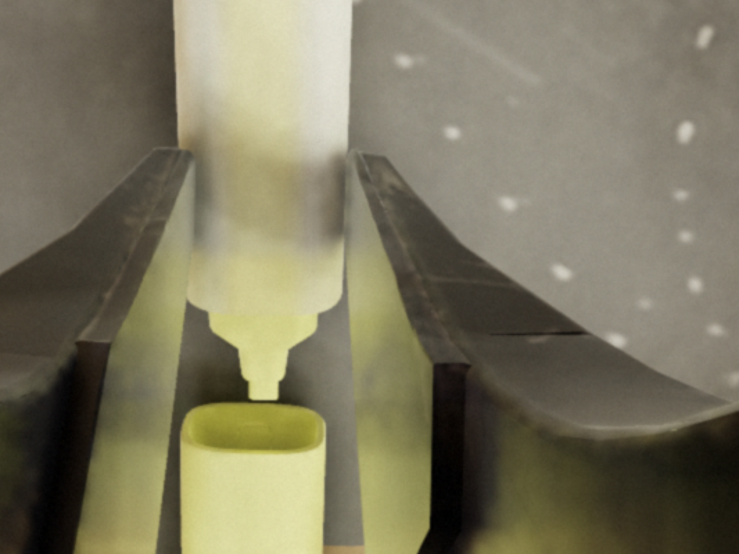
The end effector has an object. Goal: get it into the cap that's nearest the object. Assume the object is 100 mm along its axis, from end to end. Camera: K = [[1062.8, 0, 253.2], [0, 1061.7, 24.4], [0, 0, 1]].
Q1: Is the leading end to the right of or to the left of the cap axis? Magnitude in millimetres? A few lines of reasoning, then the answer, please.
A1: Leading end at (263, 397), cap at (253, 427)
Gap along the axis ≈ 7.6 mm
Pushed straight in, it lands at (262, 441)
Its miss has a component of 9.6 px right
Scale that way ≈ 6.16 px/mm
Offset = 9.6 / 6.16 = 1.6 mm
Final answer: right, 1.6 mm
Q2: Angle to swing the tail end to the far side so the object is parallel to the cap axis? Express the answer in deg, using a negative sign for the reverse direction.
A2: +16
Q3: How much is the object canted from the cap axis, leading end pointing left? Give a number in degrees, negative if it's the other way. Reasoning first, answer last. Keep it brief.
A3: Leading end at (263, 397)
50 mm back along its center line: (263, 125)
If it were straight, that would be at (267, 90)
The difference has a component of 3.7 px left
At about 6.88 px/mm, that's 3.7 / 6.88 = 0.5 mm
Its tail end leans asin(0.5 / 50) = 1° that way, so its leading end points right
Final answer: -1
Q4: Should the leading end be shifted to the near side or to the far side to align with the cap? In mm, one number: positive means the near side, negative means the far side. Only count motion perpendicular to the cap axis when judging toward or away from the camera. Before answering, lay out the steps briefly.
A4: Leading end at (263, 397), cap at (253, 427)
Gap along the axis ≈ 7.6 mm
Pushed straight in, it lands at (262, 441)
Its miss has a component of 14.1 px to the near side
Scale that way ≈ 3.33 px/mm
Offset = 14.1 / 3.33 = 4.2 mm
Final answer: -4.2
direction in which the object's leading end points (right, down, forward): [0.00, 0.91, 0.42]
